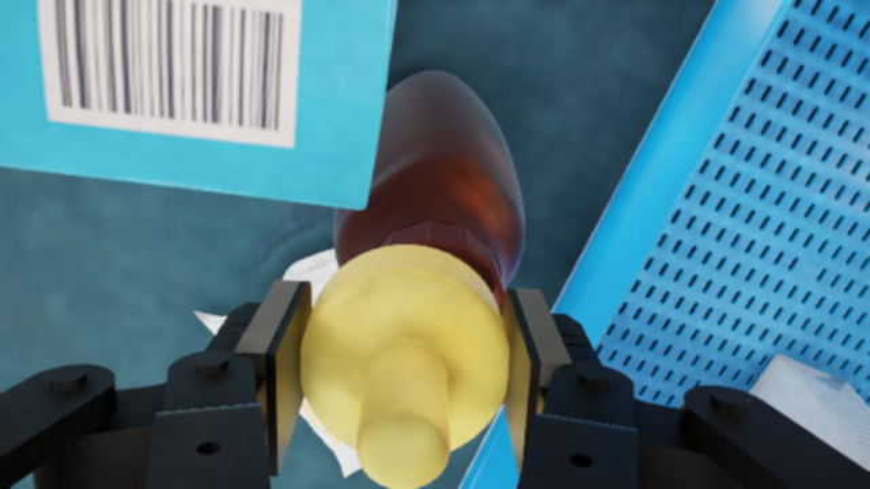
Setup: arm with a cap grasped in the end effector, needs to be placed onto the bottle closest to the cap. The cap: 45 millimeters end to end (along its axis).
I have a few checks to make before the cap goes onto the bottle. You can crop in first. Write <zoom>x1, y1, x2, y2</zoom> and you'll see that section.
<zoom>230, 79, 640, 489</zoom>
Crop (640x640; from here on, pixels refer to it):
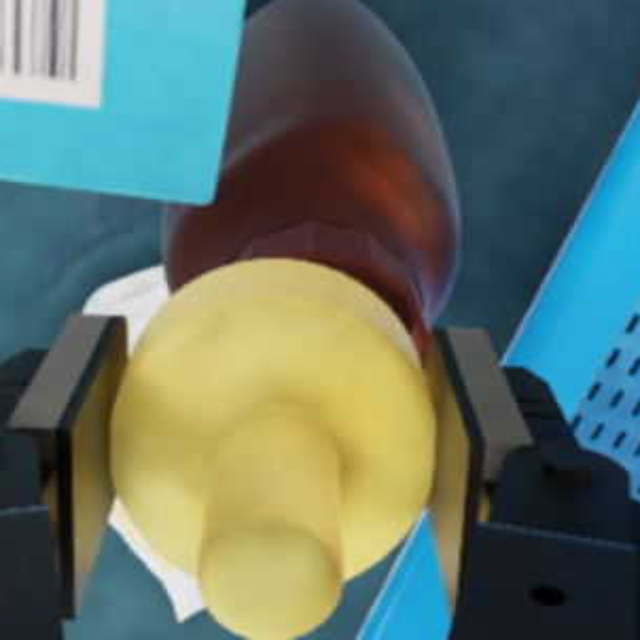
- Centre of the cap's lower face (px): x=275, y=401
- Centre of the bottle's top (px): x=318, y=352
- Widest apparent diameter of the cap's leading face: 301 px
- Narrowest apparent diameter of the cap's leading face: 276 px
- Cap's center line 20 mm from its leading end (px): x=273, y=469
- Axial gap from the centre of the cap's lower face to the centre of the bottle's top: 2.2 cm
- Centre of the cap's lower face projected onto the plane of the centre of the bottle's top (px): x=275, y=326
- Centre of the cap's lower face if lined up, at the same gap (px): x=323, y=429

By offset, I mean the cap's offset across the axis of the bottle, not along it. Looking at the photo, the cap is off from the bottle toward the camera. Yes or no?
Yes

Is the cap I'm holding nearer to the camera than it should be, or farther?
It's nearer than it should be.

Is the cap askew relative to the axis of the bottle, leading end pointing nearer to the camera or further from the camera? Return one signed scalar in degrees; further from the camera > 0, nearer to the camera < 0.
+6.9

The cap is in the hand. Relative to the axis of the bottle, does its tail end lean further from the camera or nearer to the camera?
Nearer
